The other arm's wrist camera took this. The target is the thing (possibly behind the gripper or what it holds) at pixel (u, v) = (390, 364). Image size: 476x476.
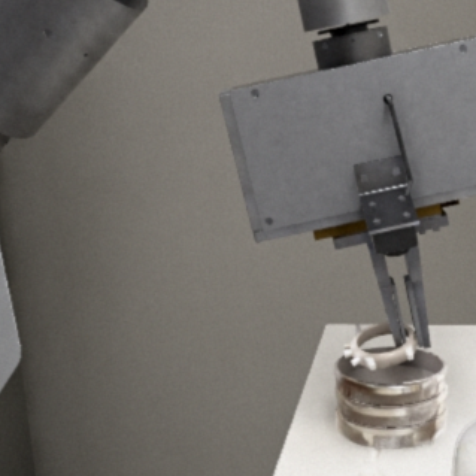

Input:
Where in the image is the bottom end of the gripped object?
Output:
(385, 350)

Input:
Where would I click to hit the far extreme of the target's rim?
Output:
(390, 347)

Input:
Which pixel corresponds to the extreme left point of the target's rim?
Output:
(336, 364)

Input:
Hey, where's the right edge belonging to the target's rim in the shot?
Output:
(443, 364)

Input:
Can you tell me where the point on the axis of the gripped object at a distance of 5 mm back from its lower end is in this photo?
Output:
(383, 344)

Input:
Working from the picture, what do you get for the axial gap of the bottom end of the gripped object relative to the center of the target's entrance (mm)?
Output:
7.9 mm

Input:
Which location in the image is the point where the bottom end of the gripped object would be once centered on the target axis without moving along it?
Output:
(390, 352)

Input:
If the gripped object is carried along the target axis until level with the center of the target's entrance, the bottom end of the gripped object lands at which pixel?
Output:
(385, 363)

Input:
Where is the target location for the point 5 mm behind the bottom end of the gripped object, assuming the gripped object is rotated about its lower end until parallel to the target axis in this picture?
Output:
(385, 343)

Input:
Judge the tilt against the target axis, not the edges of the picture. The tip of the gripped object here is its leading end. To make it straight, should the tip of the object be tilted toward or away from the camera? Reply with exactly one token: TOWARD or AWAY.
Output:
TOWARD

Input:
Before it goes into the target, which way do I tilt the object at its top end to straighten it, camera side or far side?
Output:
Far side

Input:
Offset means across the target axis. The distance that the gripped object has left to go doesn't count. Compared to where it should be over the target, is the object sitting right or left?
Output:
left

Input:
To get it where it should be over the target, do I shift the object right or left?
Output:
right

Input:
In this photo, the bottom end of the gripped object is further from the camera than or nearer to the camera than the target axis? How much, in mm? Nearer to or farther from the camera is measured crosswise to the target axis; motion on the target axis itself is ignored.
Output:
Hard to tell from this view: probably between 2.0 mm nearer and 10.0 mm further. A closer look or another angle would help.
